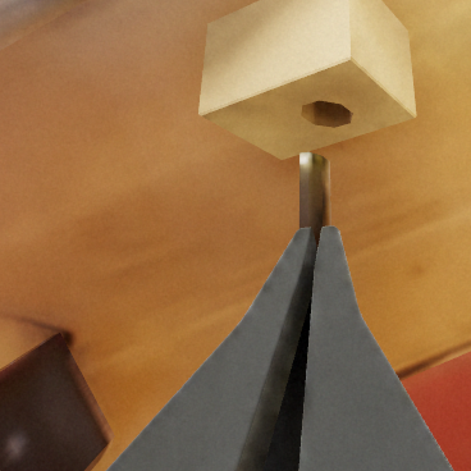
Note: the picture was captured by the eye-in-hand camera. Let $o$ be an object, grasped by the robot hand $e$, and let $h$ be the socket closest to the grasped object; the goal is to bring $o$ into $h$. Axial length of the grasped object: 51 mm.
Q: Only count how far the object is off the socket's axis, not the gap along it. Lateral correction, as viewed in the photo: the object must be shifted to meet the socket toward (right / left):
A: Right

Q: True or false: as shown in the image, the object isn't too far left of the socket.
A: False

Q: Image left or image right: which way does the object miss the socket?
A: Image left
